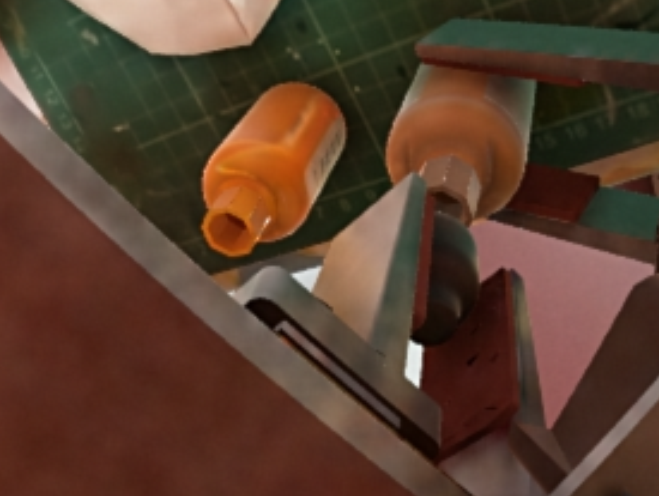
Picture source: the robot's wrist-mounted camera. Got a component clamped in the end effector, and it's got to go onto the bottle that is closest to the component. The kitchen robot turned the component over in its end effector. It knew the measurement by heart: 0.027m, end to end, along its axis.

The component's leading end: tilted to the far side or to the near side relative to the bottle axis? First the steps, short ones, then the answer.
Leading end at (428, 254)
20 mm back along its center line: (429, 303)
If it were straight, that would be at (411, 315)
The difference has a component of 14.8 px to the near side
At about 4.34 px/mm, that's 14.8 / 4.34 = 3.4 mm
Its tail end leans asin(3.4 / 20) = 10° that way, so its leading end points to the far side
Answer: Far side
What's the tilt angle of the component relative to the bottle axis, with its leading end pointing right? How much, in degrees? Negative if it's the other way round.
-7
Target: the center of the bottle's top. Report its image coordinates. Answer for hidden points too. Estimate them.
(439, 215)
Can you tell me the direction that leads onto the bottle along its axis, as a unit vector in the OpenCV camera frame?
[0.21, -0.48, 0.85]
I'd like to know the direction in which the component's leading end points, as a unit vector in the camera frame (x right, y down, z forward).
[0.05, -0.36, 0.93]
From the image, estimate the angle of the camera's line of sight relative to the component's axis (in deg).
26°
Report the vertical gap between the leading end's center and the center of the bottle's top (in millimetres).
15.8 mm
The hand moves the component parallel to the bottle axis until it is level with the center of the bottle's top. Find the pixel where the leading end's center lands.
(440, 213)
